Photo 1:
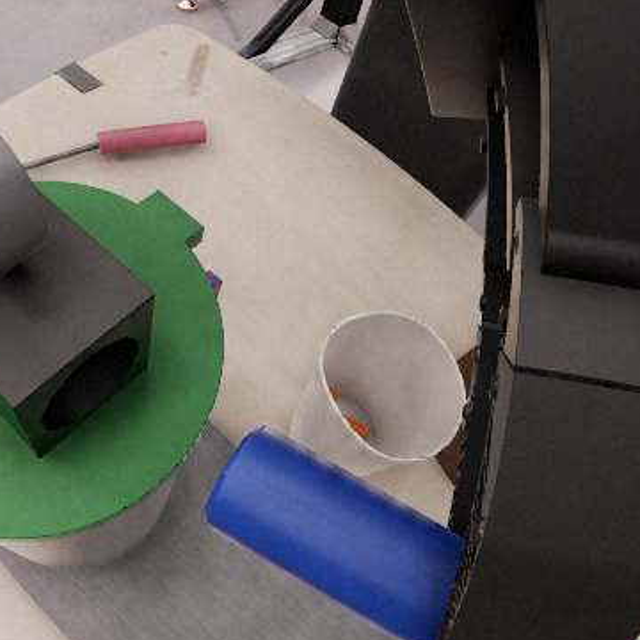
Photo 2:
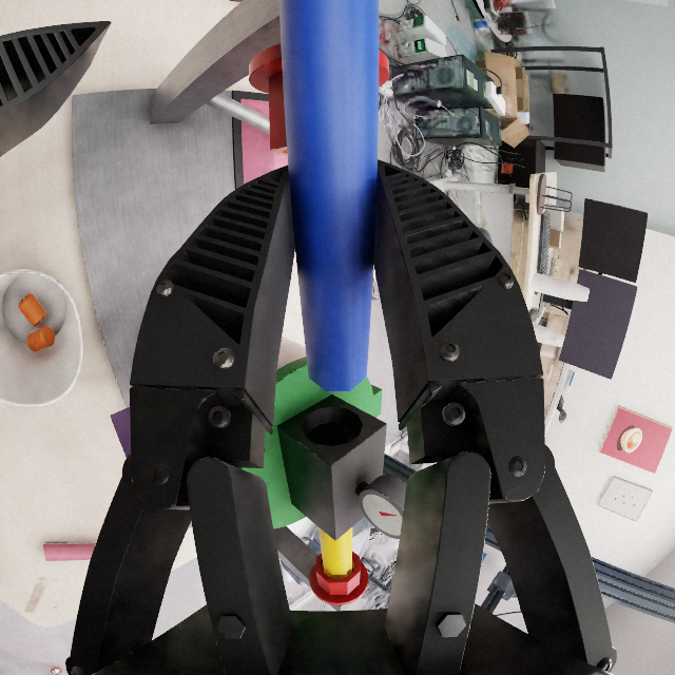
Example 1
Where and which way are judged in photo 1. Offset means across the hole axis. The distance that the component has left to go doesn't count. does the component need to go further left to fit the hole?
yes
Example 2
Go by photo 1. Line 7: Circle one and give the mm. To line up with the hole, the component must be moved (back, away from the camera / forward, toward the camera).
Back, away from the camera, 9 mm
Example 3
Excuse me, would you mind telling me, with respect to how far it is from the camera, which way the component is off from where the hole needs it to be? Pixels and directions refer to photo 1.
Too near the camera
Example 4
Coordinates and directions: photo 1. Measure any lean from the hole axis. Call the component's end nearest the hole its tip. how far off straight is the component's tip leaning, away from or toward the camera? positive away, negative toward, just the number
+8°
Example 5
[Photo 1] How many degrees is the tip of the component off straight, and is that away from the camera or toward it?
8°, away from the camera
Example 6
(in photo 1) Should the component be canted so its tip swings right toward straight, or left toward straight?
Right
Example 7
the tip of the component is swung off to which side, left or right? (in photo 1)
left
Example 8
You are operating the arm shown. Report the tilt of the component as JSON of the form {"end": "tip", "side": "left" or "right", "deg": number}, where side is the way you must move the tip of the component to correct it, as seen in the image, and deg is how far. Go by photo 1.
{"end": "tip", "side": "right", "deg": 14}
